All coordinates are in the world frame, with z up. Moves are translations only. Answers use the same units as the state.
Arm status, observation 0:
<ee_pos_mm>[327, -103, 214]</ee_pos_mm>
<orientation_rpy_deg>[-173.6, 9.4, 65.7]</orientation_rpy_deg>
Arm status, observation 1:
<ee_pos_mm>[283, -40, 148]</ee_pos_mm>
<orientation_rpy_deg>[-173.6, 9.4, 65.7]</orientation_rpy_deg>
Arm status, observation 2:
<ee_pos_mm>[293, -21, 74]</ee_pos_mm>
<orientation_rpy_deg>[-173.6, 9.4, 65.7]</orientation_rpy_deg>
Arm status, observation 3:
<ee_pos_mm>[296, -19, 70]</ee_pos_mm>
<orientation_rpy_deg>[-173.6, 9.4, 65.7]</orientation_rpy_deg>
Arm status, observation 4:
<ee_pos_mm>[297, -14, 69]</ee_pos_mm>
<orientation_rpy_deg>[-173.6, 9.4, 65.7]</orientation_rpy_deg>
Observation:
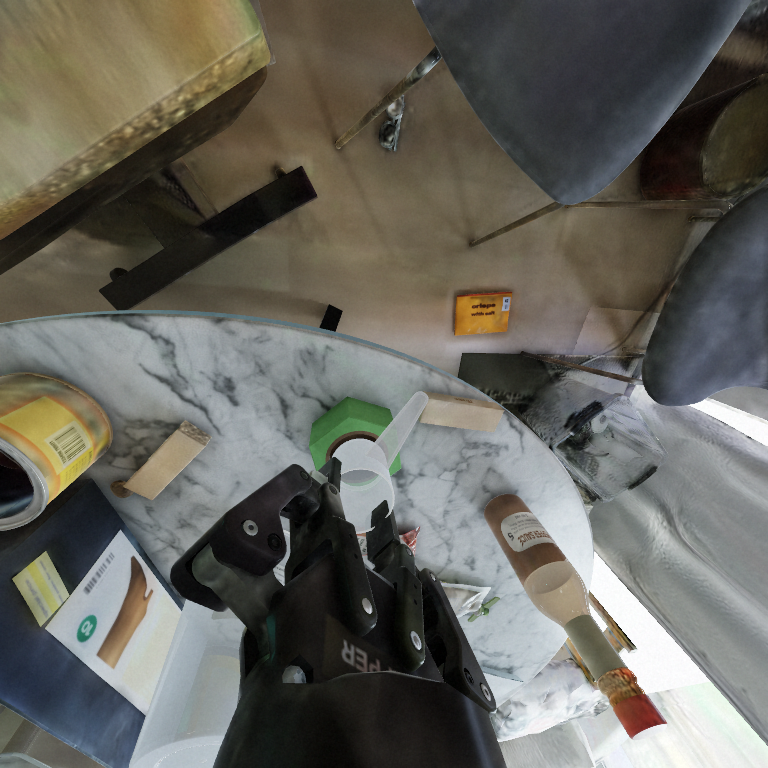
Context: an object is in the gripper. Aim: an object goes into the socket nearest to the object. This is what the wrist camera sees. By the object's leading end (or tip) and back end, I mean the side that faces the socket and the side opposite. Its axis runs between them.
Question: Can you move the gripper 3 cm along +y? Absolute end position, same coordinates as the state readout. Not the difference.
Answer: [297, 16, 69]
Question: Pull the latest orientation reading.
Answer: [-173.6, 9.4, 65.7]
